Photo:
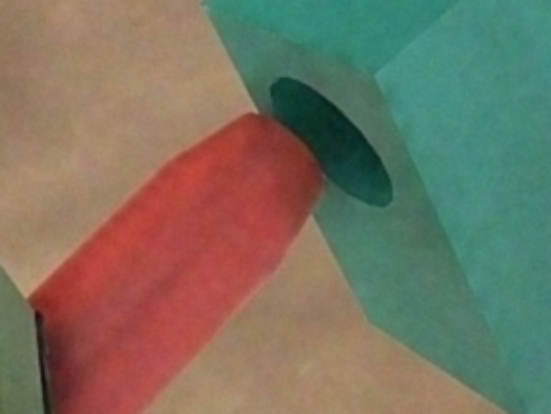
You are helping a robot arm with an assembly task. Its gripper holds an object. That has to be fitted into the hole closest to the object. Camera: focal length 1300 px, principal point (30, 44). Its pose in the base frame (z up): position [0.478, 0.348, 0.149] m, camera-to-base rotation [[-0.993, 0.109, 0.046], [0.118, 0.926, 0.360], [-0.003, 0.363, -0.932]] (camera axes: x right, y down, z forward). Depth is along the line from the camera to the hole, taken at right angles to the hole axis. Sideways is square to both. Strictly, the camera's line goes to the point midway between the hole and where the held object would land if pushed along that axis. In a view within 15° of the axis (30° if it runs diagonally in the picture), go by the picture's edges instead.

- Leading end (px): (279, 155)
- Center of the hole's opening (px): (329, 142)
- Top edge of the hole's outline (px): (272, 79)
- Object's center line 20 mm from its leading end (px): (155, 282)
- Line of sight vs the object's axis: 64°
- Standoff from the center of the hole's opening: 0.2 cm
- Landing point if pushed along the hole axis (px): (294, 141)
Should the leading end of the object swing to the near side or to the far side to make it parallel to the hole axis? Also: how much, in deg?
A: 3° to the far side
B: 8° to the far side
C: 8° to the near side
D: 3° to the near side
C
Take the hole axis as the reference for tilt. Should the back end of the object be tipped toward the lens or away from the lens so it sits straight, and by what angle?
Away from the lens, 8°
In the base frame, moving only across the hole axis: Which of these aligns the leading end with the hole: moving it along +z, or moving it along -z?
+z
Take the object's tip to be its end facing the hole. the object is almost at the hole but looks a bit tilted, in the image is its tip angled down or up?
its tip is angled up.
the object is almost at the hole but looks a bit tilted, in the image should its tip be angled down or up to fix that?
its tip should be angled down.
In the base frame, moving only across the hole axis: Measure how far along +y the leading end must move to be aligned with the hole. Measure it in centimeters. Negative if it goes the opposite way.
-0.3
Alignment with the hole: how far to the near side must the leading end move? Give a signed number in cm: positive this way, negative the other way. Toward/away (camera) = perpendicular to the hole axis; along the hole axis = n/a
0.8
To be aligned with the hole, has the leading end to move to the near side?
Yes
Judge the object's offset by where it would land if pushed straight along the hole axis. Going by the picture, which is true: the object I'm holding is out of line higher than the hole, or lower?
higher
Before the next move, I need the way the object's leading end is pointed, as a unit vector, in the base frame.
[-0.74, -0.36, -0.57]
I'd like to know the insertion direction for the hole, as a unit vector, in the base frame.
[-0.81, -0.40, -0.43]
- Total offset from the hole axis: 0.8 cm
